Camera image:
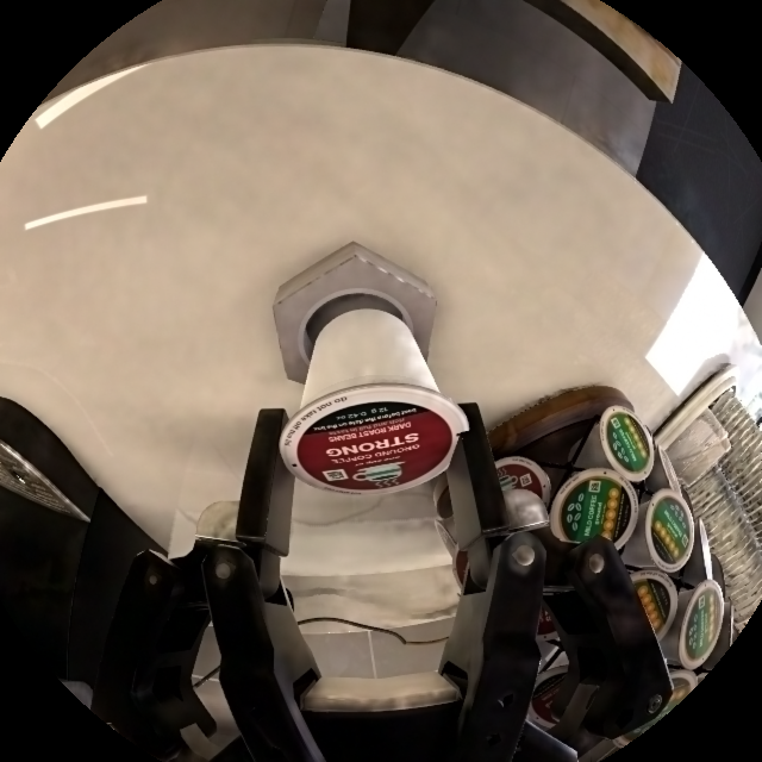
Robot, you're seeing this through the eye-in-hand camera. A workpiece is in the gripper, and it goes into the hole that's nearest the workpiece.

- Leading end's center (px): (364, 350)
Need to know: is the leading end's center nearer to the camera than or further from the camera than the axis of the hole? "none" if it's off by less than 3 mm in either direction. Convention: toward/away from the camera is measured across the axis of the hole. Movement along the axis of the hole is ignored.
none
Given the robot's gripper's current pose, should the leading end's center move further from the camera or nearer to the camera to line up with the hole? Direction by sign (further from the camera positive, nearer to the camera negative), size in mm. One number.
-2
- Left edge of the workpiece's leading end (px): (315, 356)
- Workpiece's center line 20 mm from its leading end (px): (368, 389)
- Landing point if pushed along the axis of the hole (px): (363, 345)
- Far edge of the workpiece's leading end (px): (368, 385)
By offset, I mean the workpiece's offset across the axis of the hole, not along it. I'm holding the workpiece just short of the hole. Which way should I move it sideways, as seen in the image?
Left.
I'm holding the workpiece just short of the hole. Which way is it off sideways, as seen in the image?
Right.
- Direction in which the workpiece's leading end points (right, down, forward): [-0.11, -0.68, 0.72]
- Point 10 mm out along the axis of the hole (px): (358, 358)
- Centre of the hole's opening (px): (356, 341)
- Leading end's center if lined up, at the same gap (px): (356, 346)
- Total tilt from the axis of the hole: 1°
